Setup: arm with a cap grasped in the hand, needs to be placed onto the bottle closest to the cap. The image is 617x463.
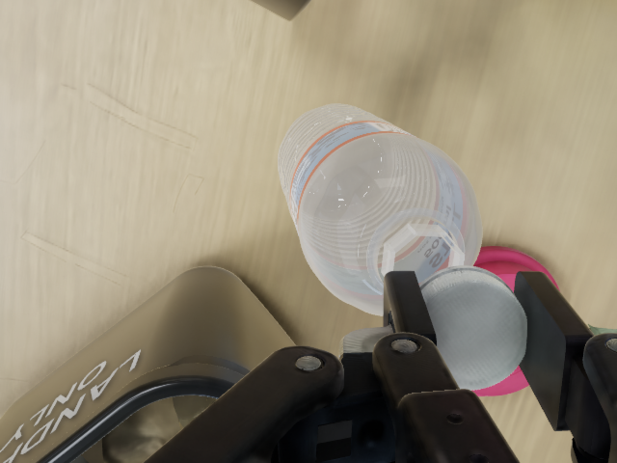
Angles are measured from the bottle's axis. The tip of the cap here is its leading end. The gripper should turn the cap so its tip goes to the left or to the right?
So the tip goes to the left.
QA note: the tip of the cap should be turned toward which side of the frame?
Left
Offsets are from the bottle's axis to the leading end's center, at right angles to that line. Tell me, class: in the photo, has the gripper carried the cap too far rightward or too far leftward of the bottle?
It has carried it too far rightward.
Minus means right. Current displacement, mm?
-2.1 mm
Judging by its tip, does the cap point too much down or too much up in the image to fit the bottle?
down
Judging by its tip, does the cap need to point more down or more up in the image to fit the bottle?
up
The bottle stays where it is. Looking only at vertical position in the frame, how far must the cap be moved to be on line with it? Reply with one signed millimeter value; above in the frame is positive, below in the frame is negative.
+5.1 mm
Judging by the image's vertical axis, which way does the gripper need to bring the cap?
Up
